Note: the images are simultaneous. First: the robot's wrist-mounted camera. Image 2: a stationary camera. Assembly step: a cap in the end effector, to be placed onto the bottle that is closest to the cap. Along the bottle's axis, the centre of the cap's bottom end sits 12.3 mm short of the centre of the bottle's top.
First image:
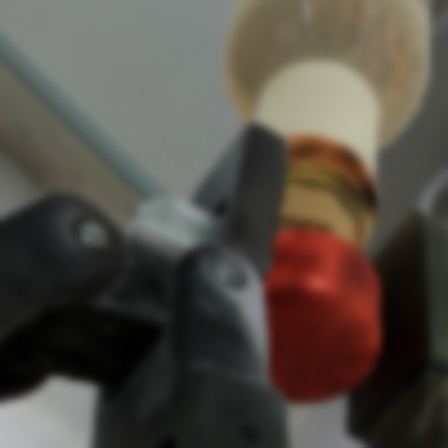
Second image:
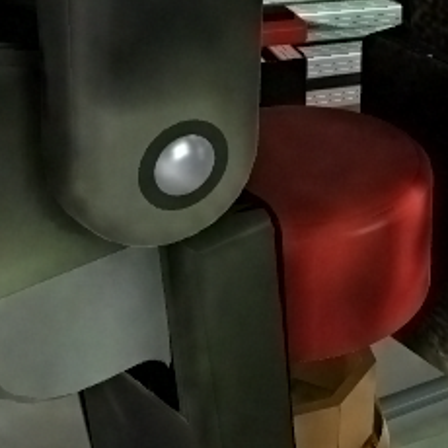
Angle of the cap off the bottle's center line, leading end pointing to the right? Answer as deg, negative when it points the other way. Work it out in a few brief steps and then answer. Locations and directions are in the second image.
Leading end at [302, 280]
10 mm back along its center line: [299, 194]
If it were straight, that would be at [303, 193]
The difference has a component of 4.4 px to the left
At about 11.31 px/mm, that's 4.4 / 11.31 = 0.4 mm
Its back end leans asin(0.4 / 10) = 2° that way, so its leading end points to the right
Final answer: 2
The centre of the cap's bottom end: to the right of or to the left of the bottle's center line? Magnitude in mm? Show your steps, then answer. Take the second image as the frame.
Leading end at [302, 280], bottle at [279, 357]
Gap along the axis ≈ 12.3 mm
Pushed straight on, it lands at [301, 376]
Its miss has a component of 22.1 px to the right
Scale that way ≈ 10.15 px/mm
Offset = 22.1 / 10.15 = 2.2 mm
Final answer: right, 2.2 mm
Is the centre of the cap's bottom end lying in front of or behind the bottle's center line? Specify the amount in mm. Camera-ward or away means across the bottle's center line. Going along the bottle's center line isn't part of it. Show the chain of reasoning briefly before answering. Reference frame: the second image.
The second image: leading end at [302, 280], bottle at [279, 357]
The first image: leading end at [302, 292], bottle at [294, 264]
Let g be the gap along the axis, d the offset away from the second image's camera, and s the offset to the right in the second image
s ≈ 2.2 mm
In the second image it looks 7.3 mm out along the axis: 0.77 g + 0.64 d - 0.01 s = 7.3
In the first image it looks 1.8 mm across the axis (right is positive): -0.88 d - 0.47 s = 1.8
Solving: g = 12.2 mm, d = -3.2 mm
Final answer: in front, 3.2 mm
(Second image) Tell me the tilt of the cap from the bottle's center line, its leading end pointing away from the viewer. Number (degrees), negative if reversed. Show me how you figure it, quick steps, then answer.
If it were straight, the cap would be seen about 54° from end-on
It's seen about 53° from end-on
Its back end leans 54 - 53 = 1° toward the viewer, so its leading end points away from the viewer
Final answer: 1
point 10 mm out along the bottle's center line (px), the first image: [289, 299]
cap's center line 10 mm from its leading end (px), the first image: [298, 332]
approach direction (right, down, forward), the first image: [0.12, -0.36, 0.92]
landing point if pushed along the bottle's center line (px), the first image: [308, 249]
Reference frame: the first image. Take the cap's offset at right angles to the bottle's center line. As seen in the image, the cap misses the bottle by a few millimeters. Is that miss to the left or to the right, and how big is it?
To the right, 1.9 mm
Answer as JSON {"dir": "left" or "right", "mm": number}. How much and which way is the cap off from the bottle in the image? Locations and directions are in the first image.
{"dir": "right", "mm": 1.9}
